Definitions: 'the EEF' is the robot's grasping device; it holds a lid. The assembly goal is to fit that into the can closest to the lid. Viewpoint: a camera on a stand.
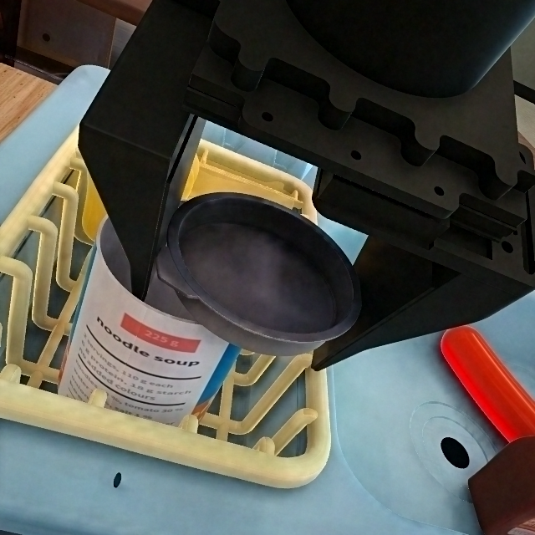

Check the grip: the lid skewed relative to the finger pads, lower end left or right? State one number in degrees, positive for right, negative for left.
0
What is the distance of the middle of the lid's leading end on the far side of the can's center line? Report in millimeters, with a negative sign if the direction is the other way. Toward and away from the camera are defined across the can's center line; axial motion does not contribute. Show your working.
Lower end at [255, 283], can at [190, 254]
Gap along the axis ≈ 4.7 mm
Pushed straight in, it lands at [250, 293]
Its miss has a component of 8.8 px to the near side
Scale that way ≈ 1.9 px/mm
Offset = 8.8 / 1.9 = 4.6 mm
Answer: -4.6
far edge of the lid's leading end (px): [273, 236]
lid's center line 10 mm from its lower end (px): [267, 262]
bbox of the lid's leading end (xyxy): [168, 224, 335, 356]
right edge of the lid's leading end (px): [335, 321]
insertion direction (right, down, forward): [-0.39, 0.70, 0.60]
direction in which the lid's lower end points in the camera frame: [-0.39, 0.70, 0.60]
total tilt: 0°
